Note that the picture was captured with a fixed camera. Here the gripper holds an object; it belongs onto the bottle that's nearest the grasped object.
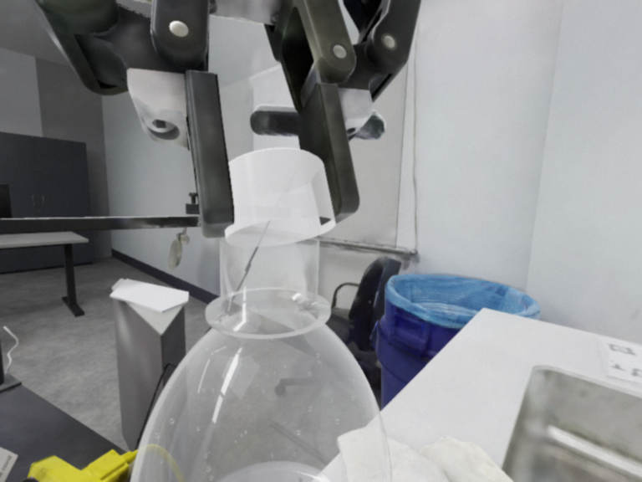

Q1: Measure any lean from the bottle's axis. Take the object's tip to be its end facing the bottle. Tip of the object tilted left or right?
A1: Right

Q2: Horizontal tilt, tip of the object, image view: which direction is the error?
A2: Right

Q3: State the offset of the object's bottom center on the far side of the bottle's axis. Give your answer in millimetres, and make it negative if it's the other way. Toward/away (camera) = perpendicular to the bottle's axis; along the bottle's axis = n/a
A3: 2.5

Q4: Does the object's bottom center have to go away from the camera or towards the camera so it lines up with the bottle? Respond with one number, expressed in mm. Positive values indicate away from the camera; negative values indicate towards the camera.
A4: -2.5

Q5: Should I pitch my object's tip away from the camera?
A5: Yes.

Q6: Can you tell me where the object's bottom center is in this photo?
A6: (282, 233)

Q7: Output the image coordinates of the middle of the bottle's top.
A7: (270, 303)

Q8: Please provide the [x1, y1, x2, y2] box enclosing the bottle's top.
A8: [205, 285, 331, 330]

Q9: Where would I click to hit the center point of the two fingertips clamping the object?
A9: (280, 225)

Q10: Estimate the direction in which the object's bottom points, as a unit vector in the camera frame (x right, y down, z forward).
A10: [0.18, 0.97, -0.18]

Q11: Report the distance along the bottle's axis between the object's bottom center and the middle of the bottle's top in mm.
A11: 18.8 mm

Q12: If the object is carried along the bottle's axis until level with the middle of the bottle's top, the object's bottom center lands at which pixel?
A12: (281, 300)

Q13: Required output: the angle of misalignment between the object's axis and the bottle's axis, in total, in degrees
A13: 22.5°
